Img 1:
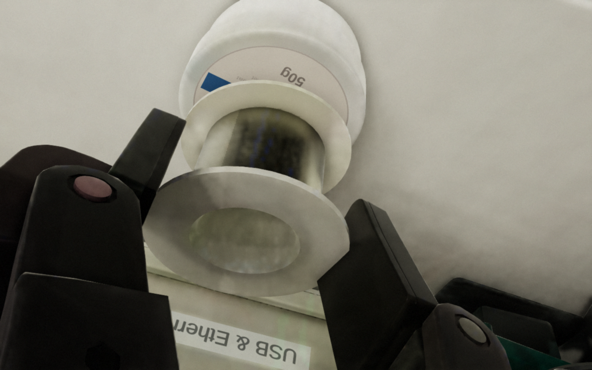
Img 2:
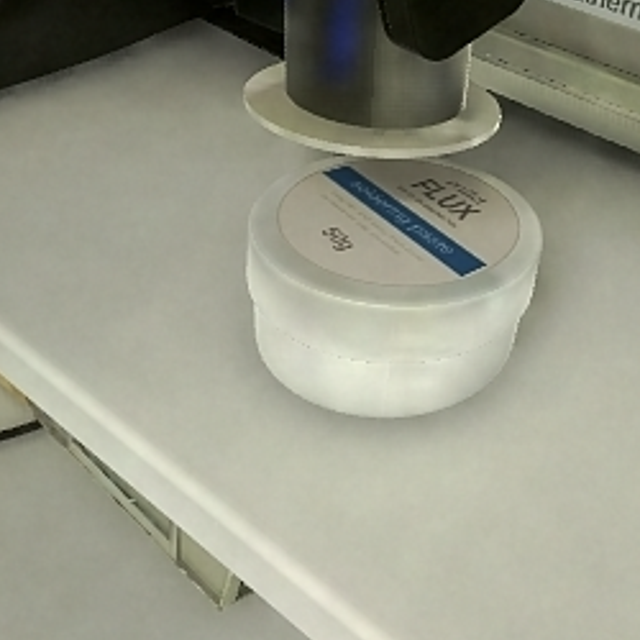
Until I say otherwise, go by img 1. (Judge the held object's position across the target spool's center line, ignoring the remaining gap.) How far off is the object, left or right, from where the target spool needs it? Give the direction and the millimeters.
1.4 mm right
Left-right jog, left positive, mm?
1.4 mm
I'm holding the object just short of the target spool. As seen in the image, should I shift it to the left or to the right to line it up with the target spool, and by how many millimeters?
To the left, 1.4 mm
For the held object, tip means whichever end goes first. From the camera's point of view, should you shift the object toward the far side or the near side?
The far side
